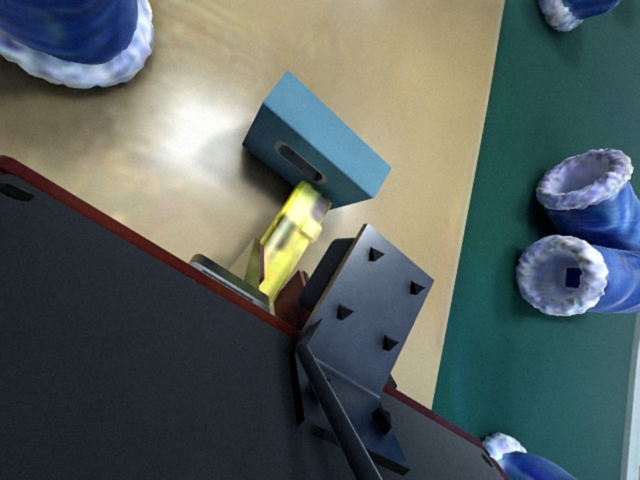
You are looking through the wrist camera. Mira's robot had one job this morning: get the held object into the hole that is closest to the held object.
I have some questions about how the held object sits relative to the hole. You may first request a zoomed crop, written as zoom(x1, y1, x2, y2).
zoom(190, 100, 390, 300)
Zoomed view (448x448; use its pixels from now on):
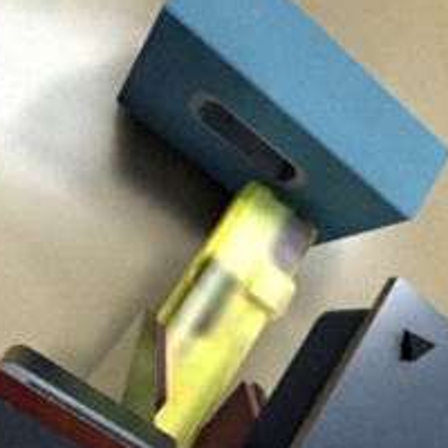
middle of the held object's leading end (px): (283, 206)
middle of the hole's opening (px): (247, 143)
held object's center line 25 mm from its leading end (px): (237, 279)
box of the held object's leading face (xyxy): [245, 176, 321, 233]
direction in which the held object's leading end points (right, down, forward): [0.49, -0.83, 0.25]
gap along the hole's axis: 2.3 mm
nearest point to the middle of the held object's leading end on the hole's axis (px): (243, 150)
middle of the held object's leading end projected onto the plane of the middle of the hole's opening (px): (287, 199)

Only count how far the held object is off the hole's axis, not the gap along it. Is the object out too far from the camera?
Yes

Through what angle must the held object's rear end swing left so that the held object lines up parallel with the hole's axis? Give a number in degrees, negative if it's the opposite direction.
1

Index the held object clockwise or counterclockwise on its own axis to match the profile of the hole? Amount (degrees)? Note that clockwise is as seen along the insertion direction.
2° counterclockwise

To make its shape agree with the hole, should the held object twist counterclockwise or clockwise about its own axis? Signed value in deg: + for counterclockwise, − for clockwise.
2

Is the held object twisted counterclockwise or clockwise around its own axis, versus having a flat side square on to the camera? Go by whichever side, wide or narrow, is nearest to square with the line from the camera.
clockwise
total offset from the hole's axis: 22.5 mm
